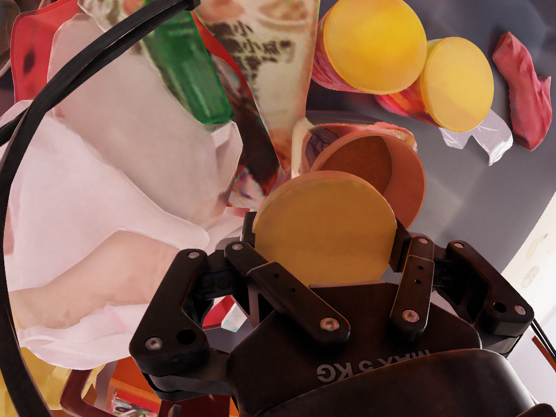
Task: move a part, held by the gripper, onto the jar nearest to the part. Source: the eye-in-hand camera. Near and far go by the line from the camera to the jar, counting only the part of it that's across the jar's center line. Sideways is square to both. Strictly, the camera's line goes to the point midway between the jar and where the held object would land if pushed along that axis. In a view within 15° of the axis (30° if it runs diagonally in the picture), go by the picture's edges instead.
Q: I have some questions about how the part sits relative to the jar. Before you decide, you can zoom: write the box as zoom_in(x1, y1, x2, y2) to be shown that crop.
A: zoom_in(120, 50, 460, 390)
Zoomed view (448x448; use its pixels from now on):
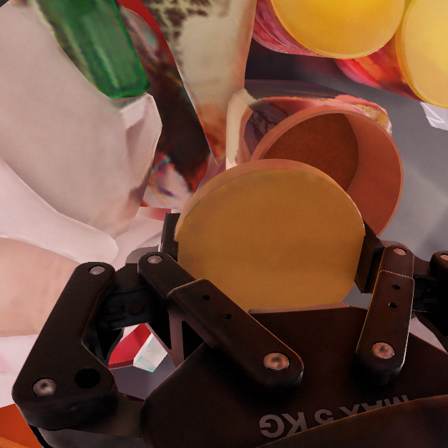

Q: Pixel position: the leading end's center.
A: (268, 250)

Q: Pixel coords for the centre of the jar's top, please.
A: (331, 194)

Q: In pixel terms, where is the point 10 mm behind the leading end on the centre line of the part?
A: (272, 263)

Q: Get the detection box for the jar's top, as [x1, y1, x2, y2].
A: [247, 109, 403, 266]

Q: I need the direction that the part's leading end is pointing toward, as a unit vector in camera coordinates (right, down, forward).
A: [-0.03, -0.42, 0.91]

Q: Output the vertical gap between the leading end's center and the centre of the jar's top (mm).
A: 9.7

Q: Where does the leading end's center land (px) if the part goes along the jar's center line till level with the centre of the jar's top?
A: (263, 238)

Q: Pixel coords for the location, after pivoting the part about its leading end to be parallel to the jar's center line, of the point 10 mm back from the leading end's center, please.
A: (273, 263)

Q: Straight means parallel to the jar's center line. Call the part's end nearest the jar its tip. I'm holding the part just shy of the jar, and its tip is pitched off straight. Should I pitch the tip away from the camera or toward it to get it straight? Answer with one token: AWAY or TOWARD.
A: TOWARD

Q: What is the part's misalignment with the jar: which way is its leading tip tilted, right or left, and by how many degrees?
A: Right, 2 degrees

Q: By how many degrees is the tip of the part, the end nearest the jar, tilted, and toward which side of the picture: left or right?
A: 2° to the right

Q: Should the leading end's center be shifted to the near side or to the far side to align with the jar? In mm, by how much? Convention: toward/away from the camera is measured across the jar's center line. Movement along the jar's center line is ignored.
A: 0.3 mm to the near side

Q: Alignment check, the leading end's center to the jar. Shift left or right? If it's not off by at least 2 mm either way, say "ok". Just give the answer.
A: Right

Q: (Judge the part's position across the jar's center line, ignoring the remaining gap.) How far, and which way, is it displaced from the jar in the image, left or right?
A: 35.4 mm left
